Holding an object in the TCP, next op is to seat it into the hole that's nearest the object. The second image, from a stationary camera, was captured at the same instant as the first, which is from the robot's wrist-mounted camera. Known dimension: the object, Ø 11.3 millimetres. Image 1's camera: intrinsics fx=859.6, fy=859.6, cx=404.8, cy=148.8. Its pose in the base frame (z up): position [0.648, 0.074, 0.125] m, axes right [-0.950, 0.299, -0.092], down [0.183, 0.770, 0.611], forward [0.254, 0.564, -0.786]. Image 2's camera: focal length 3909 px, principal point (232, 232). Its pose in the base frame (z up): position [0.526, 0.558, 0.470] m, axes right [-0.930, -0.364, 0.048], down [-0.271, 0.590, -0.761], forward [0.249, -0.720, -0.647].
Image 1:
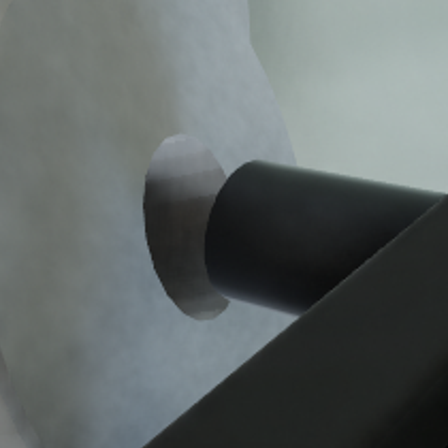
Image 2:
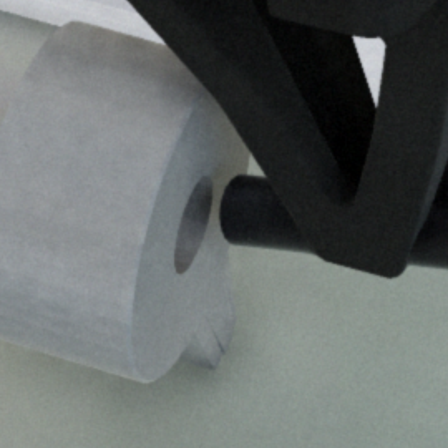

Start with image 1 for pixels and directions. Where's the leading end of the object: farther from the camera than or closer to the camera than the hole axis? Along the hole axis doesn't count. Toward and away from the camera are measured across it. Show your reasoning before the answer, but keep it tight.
Image 1: leading end at (249, 229), hole at (197, 226)
Image 2: leading end at (239, 210), hole at (193, 224)
Let g be the gap along the axis, d the offset away from image 1's camera, and s the offset downward in image 1
s ≈ 1.1 mm
In image 1 it looks 3.9 mm out along the axis: 0.88 g + 0.48 d = 3.9
In image 2 it looks -4.2 mm across the axis (down is positive): 1.0 d + 0.06 s = -4.2
Solving: g = 6.8 mm, d = -4.3 mm
So: Closer
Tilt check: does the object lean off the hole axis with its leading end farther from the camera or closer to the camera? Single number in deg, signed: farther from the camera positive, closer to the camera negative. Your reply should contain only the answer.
10
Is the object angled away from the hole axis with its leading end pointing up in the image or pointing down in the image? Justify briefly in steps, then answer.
Leading end at (249, 229)
10 mm back along its center line: (359, 254)
If it were straight, that would be at (366, 208)
The difference has a component of 42.5 px down in the image
At about 13.19 px/mm, that's 42.5 / 13.19 = 3.2 mm
Its tail end leans asin(3.2 / 10) = 19° that way, so its leading end points up in the image
So: Up
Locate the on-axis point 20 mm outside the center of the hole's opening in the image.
(416, 186)
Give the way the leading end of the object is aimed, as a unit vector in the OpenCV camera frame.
[-0.90, -0.15, 0.41]
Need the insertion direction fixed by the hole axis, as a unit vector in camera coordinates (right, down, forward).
[-0.95, 0.18, 0.25]
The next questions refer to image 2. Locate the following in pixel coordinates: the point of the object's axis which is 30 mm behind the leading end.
(402, 228)
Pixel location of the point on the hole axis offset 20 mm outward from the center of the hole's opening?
(312, 259)
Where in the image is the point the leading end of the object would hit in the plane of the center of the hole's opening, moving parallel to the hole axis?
(199, 198)
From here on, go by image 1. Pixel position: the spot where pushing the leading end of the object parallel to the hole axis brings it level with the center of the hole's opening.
(173, 243)
